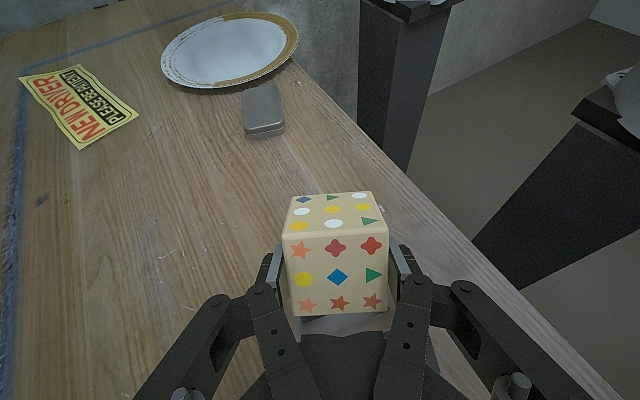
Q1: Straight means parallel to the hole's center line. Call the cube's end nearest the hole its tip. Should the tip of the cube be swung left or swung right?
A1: It should be swung right.
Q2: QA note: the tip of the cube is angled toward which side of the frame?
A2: Left
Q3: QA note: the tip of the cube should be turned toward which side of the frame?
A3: Right
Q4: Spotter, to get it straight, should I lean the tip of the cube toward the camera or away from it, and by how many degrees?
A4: Toward the camera, 22°
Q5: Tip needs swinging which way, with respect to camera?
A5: Toward the camera.
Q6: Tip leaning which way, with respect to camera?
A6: Away from the camera.
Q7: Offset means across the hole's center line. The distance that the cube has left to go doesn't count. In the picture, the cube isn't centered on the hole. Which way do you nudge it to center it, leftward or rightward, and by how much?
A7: Leftward, 5 mm
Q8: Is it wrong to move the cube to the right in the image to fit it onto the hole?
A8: Yes
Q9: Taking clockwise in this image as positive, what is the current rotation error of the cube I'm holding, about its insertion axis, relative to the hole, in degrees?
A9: +11°
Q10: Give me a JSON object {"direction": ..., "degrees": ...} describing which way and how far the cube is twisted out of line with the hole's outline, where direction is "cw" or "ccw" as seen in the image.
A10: {"direction": "cw", "degrees": 11}
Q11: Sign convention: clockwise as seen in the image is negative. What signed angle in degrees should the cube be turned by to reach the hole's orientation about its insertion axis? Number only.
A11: 11
